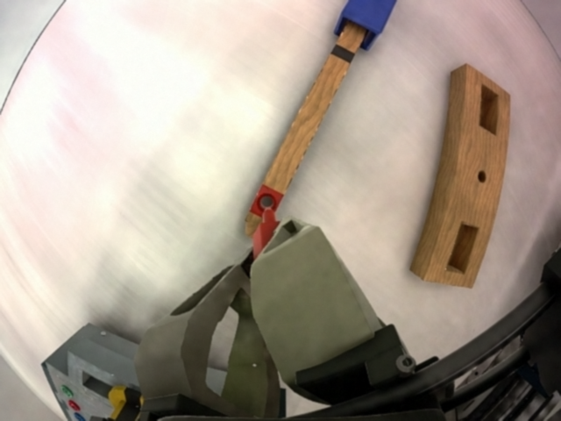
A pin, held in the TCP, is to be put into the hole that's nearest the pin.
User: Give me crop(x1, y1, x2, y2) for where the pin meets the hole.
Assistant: crop(230, 160, 330, 260)
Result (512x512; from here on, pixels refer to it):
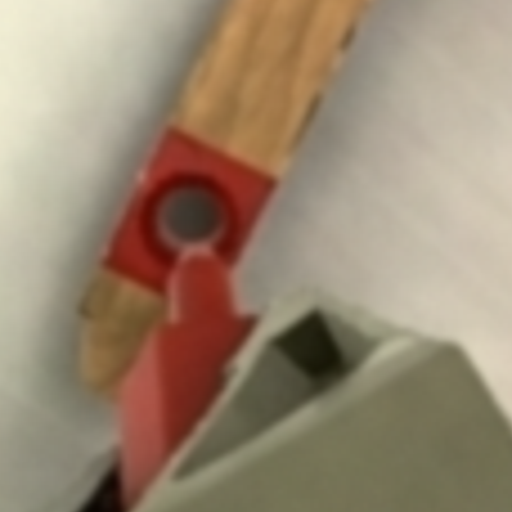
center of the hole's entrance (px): (188, 222)
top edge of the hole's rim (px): (188, 176)
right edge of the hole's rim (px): (234, 222)
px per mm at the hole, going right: 7.9
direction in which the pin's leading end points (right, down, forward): [-0.11, -0.56, 0.82]
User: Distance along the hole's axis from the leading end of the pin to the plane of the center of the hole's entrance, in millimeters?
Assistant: Can't tell exactly when looking along the axis: about 12 to 29 mm. A look from the side would help.
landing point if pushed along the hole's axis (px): (203, 236)
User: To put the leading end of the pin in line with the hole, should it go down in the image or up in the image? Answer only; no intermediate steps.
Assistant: up
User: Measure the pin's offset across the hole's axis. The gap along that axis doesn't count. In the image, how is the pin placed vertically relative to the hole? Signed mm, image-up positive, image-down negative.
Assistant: -2 mm
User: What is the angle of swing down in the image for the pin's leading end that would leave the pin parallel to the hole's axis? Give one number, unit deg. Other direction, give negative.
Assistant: 27
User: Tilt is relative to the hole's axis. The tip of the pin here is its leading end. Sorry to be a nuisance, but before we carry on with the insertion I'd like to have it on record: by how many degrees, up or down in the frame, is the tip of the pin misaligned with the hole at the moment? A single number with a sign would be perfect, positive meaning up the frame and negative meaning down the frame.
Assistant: +27°
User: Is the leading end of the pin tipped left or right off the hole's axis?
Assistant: left
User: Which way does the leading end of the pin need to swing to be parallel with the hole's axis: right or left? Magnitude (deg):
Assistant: right, 6°
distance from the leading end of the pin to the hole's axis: 3 mm
